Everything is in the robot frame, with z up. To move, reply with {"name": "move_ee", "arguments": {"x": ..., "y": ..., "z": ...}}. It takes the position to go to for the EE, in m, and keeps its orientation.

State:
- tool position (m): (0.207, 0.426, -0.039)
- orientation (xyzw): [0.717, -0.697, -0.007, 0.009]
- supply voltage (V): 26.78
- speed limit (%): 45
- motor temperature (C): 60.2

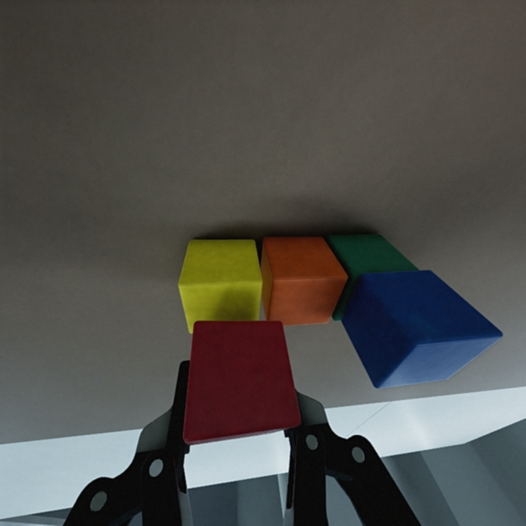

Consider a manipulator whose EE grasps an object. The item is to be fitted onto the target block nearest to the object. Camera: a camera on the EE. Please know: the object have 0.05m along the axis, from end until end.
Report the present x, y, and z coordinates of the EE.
(0.207, 0.426, -0.039)
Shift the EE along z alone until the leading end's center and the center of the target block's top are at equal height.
{"name": "move_ee", "arguments": {"x": 0.207, "y": 0.426, "z": -0.053}}
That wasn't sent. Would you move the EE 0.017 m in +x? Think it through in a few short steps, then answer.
Now at (0.207, 0.426, -0.039)
Move by (0.017, 0.000, 0.000)
x: 0.207 + 0.017 = 0.224
y: 0.426 + 0.000 = 0.426
z: -0.039 + 0.000 = -0.039
So: {"name": "move_ee", "arguments": {"x": 0.224, "y": 0.426, "z": -0.039}}
